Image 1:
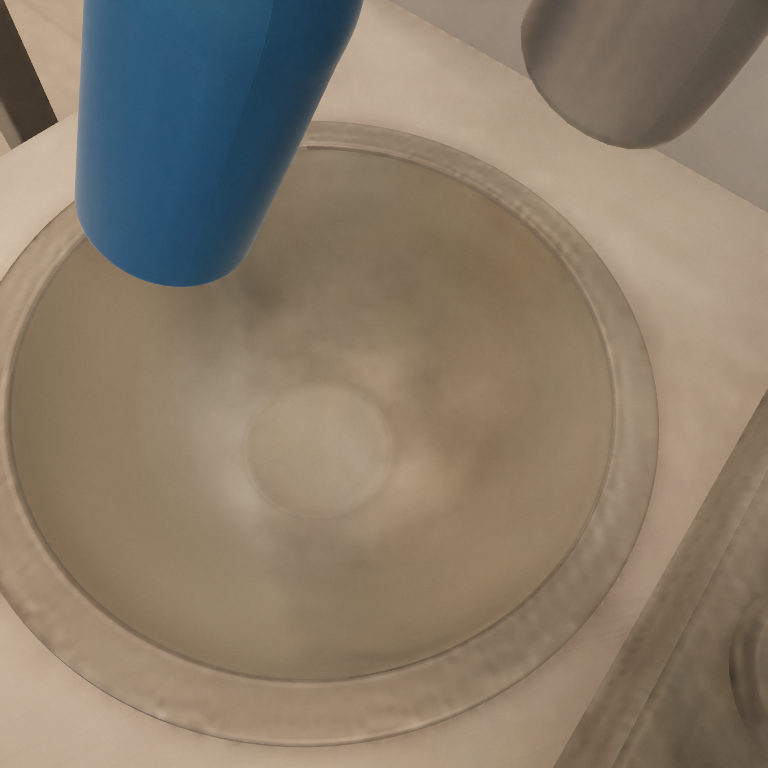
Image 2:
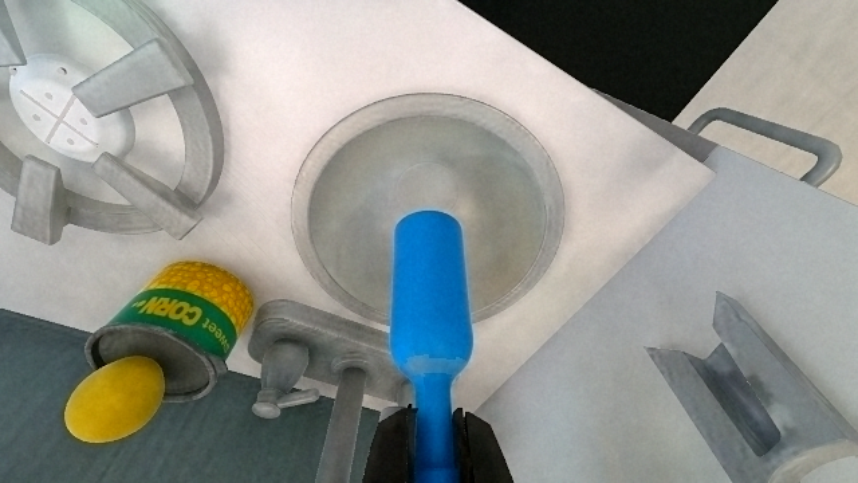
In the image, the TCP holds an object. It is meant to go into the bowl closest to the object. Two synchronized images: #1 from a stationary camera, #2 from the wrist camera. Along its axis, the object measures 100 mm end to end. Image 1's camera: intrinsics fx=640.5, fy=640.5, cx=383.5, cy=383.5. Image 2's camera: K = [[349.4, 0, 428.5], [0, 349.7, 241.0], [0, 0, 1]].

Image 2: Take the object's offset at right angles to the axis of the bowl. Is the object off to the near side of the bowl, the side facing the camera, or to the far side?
near
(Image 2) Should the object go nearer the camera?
No
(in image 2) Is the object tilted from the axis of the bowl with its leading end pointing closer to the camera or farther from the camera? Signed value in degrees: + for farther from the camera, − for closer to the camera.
-21
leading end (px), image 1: [167, 218]
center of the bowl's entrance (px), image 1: [323, 354]
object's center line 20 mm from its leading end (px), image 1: [186, 145]
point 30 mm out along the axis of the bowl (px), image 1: [322, 278]
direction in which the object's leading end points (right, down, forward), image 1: [-0.43, 0.37, 0.82]
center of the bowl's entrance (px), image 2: [428, 237]
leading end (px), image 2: [428, 229]
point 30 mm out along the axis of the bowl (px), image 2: [429, 267]
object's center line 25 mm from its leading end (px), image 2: [429, 276]
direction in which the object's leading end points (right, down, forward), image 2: [-0.03, -0.81, 0.58]
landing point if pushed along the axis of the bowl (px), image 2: [427, 193]
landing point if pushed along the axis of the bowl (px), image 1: [203, 331]
